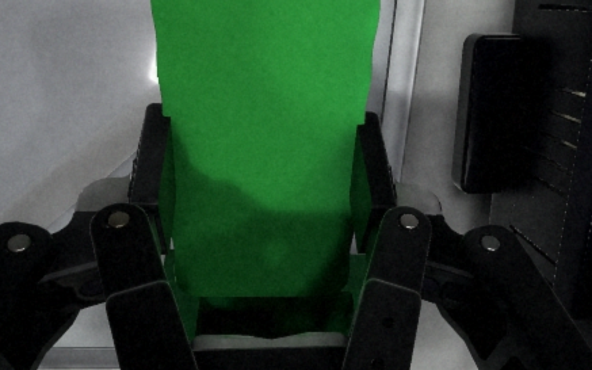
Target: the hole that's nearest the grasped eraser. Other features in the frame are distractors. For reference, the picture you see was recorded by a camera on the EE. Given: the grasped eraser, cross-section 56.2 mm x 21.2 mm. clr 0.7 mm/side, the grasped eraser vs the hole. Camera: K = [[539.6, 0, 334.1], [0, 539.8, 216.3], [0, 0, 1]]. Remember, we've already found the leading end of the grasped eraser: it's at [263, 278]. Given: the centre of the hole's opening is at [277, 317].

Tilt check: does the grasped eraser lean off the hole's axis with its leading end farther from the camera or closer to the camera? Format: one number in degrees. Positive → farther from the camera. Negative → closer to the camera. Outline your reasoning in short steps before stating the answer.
If it were straight, the grasped eraser would be seen about 30° from end-on
It's seen about 52° from end-on
Its rear end leans 52 - 30 = 22° farther from the camera, so its leading end points closer to the camera
So: -22
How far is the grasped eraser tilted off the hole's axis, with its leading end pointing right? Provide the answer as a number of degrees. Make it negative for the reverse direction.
3
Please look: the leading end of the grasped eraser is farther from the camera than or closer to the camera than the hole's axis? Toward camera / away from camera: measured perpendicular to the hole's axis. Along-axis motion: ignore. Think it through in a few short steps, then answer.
Leading end at [263, 278], hole at [277, 317]
Gap along the axis ≈ 17.3 mm
Pushed straight in, it lands at [262, 301]
Its miss has a component of 14.5 px farther from the camera
Scale that way ≈ 2.46 px/mm
Offset = 14.5 / 2.46 = 5.9 mm
So: Farther
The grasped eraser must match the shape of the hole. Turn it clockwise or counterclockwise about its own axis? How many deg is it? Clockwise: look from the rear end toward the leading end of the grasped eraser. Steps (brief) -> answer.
Across its leading end, its midline runs from [189, 279] to [334, 277]
Matched to the hole, that would run from [189, 278] to [334, 278]
So it's rolled about 1° counterclockwise
So: 1° clockwise
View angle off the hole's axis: 26°
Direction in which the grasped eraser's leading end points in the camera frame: [-0.08, 0.85, 0.52]
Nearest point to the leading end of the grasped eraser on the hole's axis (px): [280, 294]
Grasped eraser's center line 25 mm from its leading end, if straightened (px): [266, 237]
